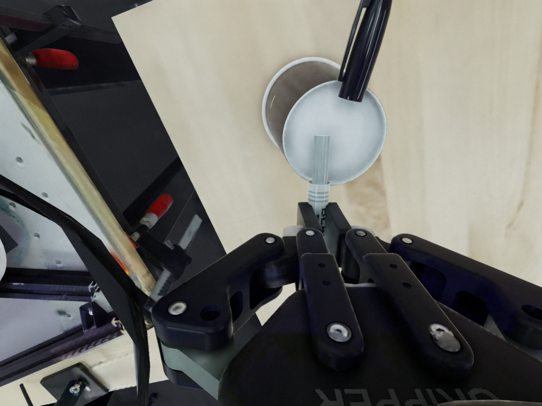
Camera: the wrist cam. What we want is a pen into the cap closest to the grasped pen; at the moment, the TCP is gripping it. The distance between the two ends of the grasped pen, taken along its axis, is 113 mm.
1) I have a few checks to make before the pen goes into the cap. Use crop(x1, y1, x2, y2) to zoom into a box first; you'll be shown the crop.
crop(270, 50, 410, 190)
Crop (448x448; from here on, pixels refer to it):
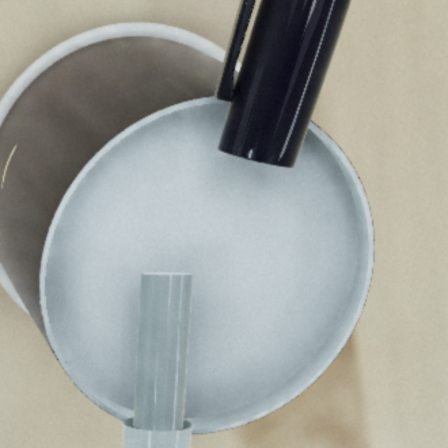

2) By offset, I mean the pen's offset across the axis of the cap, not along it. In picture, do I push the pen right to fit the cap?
Yes

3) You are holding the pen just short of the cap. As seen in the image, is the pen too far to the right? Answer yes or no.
No

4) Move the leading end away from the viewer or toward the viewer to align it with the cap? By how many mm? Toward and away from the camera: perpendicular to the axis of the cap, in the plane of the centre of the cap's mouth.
Hard to tell from this view: somewhere between 9 mm toward and 6 mm away. I'd look again from closer, or from another side.

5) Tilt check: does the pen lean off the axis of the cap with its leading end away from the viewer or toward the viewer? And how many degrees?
Away, 7°

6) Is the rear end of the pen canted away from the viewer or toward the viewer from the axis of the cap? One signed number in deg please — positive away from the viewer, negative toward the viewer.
-7
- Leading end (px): (166, 273)
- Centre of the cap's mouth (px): (254, 159)
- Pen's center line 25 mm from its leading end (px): (158, 415)
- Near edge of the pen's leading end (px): (164, 275)
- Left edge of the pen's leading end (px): (140, 273)
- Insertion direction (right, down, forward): [0.20, -0.87, -0.45]
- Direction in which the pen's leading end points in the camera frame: [0.00, -0.95, -0.30]
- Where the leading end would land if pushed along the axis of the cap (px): (203, 147)
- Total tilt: 15°
